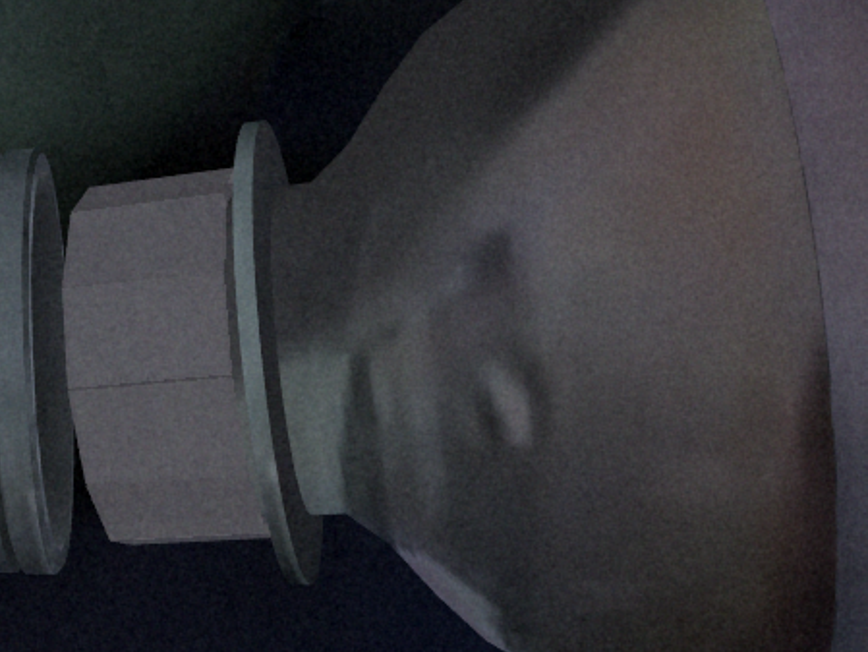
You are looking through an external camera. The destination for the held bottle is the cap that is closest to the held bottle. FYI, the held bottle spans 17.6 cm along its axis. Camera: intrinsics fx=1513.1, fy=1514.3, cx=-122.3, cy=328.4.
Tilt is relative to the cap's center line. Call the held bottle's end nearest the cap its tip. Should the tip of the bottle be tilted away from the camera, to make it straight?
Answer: No
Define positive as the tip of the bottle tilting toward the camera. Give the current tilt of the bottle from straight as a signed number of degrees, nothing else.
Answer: -9
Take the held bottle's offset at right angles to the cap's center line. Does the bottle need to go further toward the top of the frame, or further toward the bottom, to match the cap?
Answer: Further toward the top
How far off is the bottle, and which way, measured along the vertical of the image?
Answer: 1.0 mm toward the bottom
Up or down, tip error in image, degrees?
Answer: Down 3°
